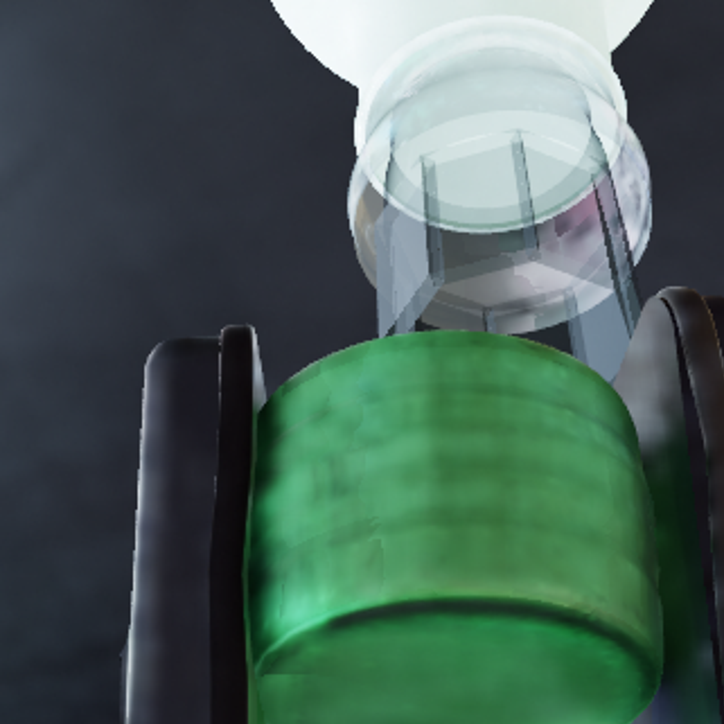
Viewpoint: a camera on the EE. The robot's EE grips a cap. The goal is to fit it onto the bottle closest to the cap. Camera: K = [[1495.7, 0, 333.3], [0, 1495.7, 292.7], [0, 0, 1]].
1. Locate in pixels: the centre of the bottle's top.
[516, 350]

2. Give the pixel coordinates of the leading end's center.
[438, 443]

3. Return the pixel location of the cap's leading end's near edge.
[420, 320]

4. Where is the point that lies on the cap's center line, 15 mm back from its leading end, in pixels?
[450, 656]

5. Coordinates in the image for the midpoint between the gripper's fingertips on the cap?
[428, 382]

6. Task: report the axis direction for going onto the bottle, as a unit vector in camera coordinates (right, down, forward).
[0.00, -0.69, 0.72]

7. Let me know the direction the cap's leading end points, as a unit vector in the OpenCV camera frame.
[0.00, -0.77, 0.64]

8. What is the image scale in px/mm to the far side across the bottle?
9.0

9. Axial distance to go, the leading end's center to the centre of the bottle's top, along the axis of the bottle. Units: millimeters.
16.8 mm

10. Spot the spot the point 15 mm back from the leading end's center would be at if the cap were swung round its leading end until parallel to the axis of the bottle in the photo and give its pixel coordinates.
[452, 641]

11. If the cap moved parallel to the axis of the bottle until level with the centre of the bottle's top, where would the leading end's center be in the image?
[426, 268]

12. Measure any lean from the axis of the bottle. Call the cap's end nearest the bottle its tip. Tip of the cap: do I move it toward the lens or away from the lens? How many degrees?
Away from the lens, 6°

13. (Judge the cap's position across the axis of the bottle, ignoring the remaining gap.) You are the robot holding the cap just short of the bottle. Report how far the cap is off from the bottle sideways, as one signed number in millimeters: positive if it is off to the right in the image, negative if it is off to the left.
-6.1 mm

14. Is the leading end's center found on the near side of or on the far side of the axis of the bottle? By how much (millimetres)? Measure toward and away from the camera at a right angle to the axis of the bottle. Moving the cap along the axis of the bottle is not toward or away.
near side, 9.5 mm

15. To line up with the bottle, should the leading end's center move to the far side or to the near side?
far side
